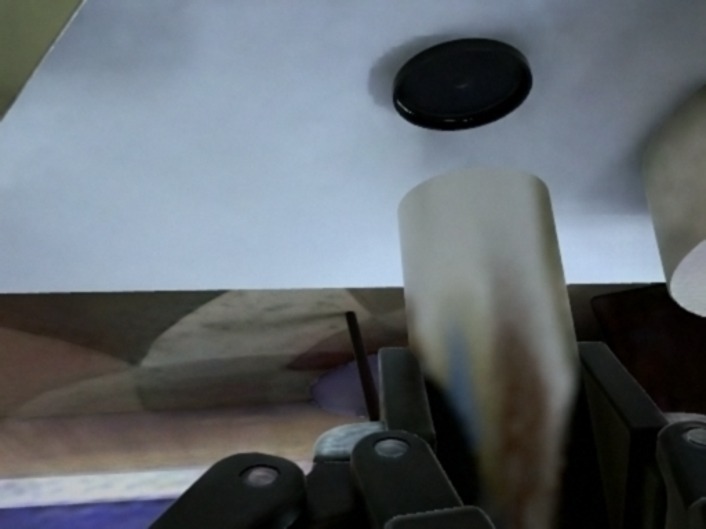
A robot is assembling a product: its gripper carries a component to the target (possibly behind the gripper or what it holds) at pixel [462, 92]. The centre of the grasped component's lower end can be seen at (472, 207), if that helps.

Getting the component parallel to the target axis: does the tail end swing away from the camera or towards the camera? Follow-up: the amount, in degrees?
Away, 2.1°
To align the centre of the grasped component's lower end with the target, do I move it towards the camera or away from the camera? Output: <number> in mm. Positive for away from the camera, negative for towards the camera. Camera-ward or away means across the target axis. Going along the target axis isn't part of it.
9.8
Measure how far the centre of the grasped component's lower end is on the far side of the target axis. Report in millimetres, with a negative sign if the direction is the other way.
-9.8
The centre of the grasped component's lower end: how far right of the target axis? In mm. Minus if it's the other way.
-1.5
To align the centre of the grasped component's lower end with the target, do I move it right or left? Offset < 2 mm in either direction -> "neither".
neither
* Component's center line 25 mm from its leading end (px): (487, 318)
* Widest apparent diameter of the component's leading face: 153 px
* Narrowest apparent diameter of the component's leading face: 73 px
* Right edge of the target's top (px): (533, 80)
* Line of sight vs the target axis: 55.8°
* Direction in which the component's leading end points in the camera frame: [-0.06, -0.90, 0.43]
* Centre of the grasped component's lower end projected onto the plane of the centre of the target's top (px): (452, 69)
